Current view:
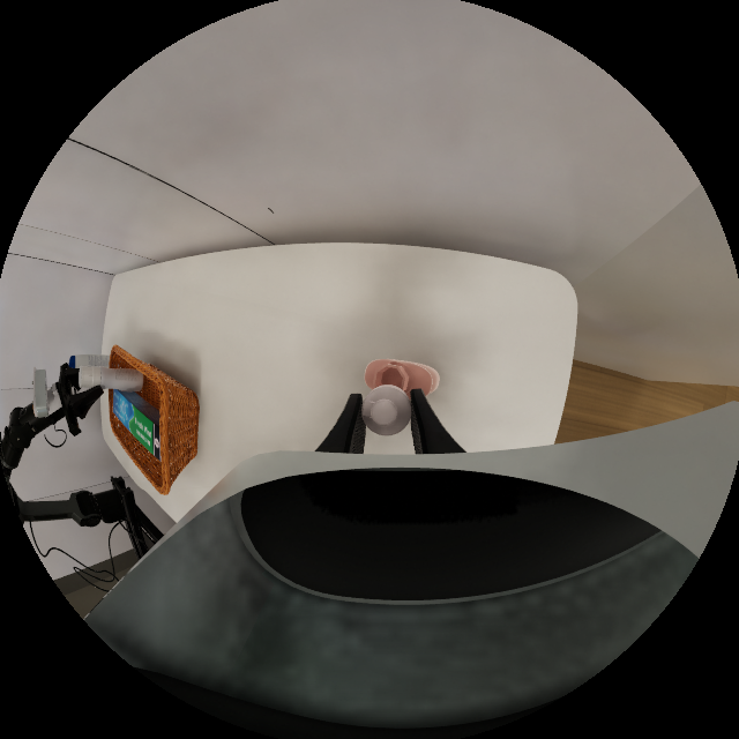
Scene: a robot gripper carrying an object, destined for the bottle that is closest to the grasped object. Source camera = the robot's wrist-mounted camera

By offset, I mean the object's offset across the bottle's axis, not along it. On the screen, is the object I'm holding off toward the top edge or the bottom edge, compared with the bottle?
bottom
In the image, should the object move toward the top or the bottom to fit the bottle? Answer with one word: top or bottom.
top
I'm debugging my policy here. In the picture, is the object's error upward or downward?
Downward
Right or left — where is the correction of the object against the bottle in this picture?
Left
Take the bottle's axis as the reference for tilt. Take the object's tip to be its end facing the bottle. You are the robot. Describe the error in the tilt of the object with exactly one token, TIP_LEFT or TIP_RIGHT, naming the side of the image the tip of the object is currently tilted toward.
TIP_LEFT
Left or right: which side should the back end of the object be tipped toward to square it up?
Left
